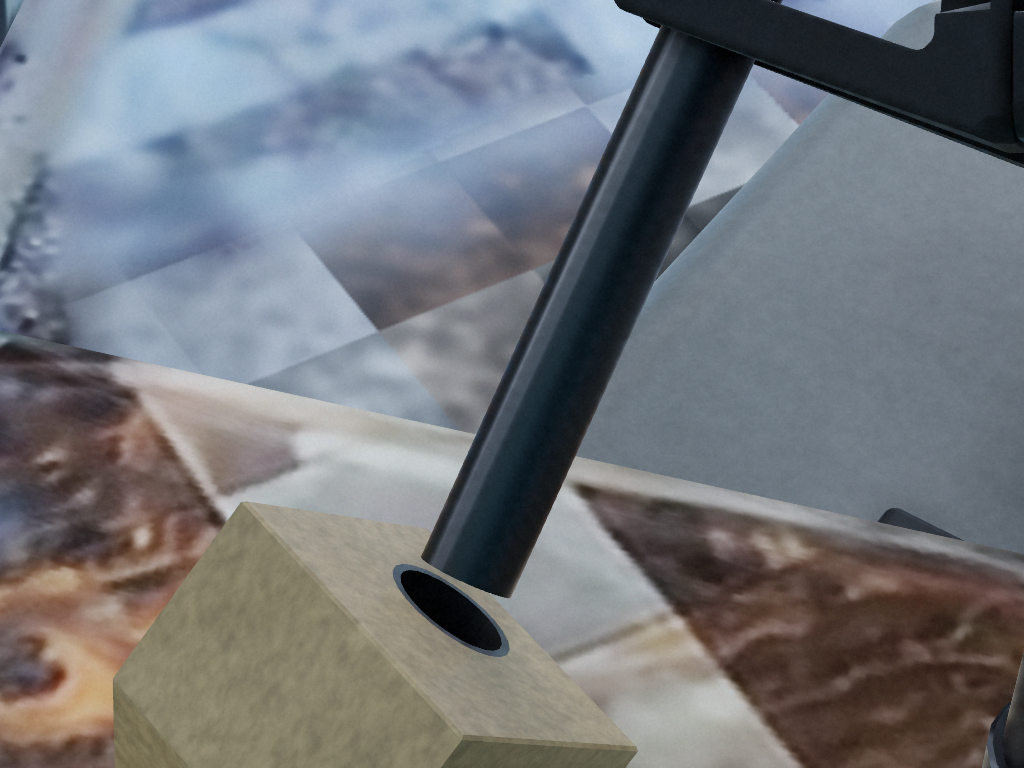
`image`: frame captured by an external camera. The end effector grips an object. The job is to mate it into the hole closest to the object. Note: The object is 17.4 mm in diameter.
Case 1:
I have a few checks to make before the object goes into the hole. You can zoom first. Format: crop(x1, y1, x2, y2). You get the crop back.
crop(300, 290, 750, 740)
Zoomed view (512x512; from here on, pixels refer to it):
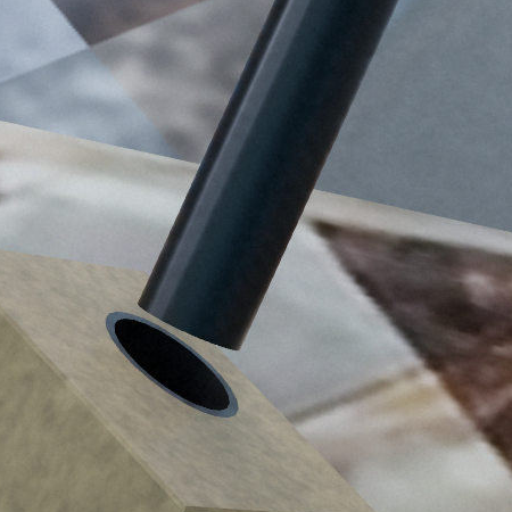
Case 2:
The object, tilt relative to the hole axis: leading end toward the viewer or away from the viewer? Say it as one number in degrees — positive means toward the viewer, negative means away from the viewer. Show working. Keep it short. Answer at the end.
If it were straight, the object would be seen about 72° from end-on
It's seen about 83° from end-on
Its tail end leans 83 - 72 = 11° away from the viewer, so its leading end points toward the viewer
Final answer: +11
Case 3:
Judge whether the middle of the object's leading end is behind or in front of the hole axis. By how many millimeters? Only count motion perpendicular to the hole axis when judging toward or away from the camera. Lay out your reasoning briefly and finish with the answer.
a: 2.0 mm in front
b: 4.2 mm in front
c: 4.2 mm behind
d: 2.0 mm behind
Leading end at (188, 326), hole at (172, 364)
Gap along the axis ≈ 5.2 mm
Pushed straight in, it lands at (169, 351)
Its miss has a component of 8.4 px away from the viewer
Scale that way ≈ 2.01 px/mm
Offset = 8.4 / 2.01 = 4.2 mm
Final answer: c
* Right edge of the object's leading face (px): (240, 350)
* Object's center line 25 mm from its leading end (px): (255, 180)
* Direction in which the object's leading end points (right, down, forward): [-0.41, 0.91, 0.07]
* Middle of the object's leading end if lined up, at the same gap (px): (191, 338)
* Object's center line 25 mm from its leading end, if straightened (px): (282, 202)
